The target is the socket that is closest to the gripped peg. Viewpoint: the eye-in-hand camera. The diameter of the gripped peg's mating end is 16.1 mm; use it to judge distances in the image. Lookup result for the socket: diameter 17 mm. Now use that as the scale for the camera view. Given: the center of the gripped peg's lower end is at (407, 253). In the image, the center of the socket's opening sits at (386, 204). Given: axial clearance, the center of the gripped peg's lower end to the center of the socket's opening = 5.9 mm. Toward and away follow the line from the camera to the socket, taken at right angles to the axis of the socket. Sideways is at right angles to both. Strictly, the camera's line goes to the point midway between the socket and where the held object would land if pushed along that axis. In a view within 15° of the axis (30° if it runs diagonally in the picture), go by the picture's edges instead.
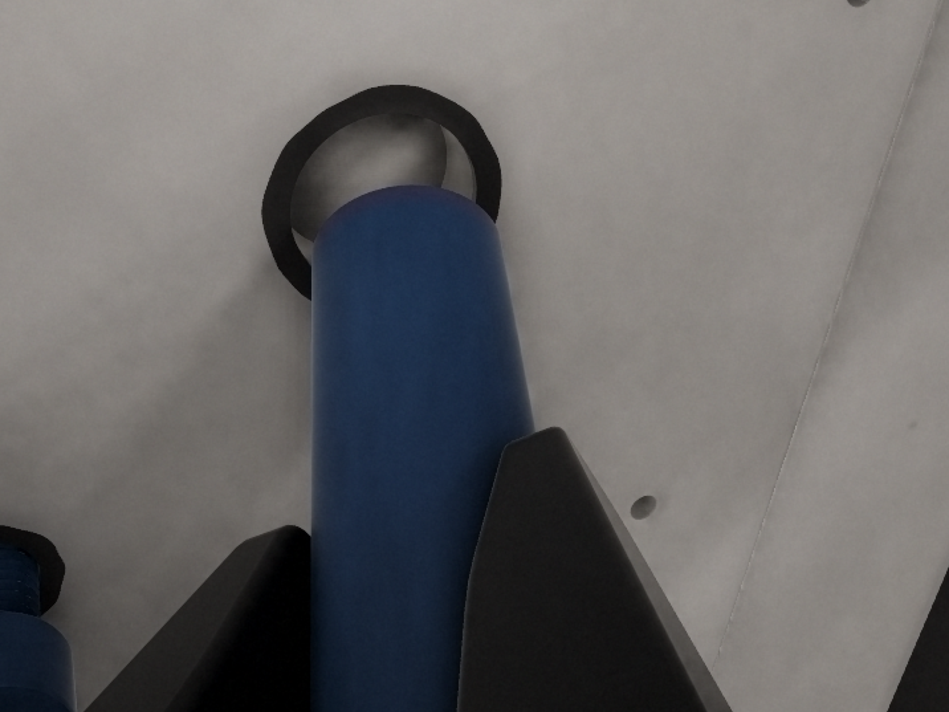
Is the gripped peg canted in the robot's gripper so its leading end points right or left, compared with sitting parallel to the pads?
Left

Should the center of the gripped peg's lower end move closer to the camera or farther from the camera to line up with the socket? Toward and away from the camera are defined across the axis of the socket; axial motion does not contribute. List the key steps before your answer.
Leading end at (407, 253), socket at (386, 204)
Gap along the axis ≈ 5.9 mm
Pushed straight in, it lands at (387, 223)
Its miss has a component of 16.1 px farther from the camera
Scale that way ≈ 9.71 px/mm
Offset = 16.1 / 9.71 = 1.7 mm
So: Closer

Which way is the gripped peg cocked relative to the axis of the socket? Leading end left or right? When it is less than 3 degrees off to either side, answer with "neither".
Right

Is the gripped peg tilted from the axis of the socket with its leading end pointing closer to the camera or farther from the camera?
Closer

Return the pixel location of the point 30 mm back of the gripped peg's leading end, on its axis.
(437, 573)

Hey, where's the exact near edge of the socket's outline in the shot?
(336, 131)

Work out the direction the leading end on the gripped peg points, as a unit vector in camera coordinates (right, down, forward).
[-0.12, -0.66, 0.74]

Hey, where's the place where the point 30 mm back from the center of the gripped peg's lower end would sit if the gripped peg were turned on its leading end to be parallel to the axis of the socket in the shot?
(553, 469)

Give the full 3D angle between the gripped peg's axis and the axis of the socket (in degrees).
21 degrees
